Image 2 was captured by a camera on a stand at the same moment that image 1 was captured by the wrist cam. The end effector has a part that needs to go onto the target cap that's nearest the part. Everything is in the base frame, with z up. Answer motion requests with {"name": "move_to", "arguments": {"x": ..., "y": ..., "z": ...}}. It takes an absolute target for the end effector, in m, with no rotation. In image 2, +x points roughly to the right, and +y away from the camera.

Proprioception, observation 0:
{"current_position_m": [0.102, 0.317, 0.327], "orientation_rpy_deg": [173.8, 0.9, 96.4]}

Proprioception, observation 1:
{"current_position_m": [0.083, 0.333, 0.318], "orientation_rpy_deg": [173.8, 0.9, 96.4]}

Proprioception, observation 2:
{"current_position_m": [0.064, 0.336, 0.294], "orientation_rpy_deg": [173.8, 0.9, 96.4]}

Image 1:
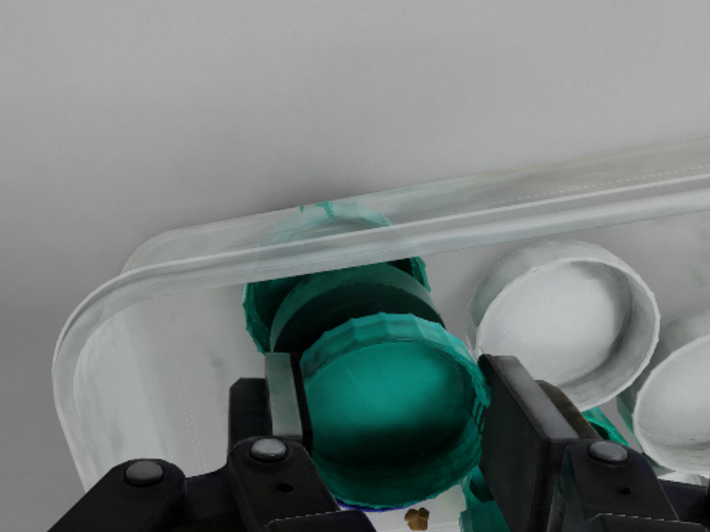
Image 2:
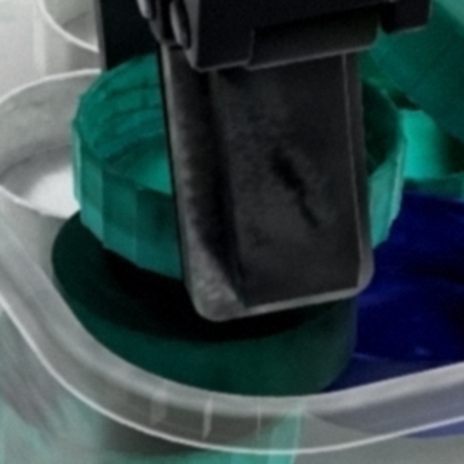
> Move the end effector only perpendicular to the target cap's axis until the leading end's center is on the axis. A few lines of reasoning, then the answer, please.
Now at [0.064, 0.336, 0.294]
Move by [-0.004, -0.004, 0.000]
x: 0.064 - 0.004 = 0.060
y: 0.336 - 0.004 = 0.332
z: 0.294 + 0.000 = 0.294
Answer: {"name": "move_to", "arguments": {"x": 0.060, "y": 0.332, "z": 0.294}}

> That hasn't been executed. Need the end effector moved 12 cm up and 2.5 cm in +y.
{"name": "move_to", "arguments": {"x": 0.064, "y": 0.361, "z": 0.414}}
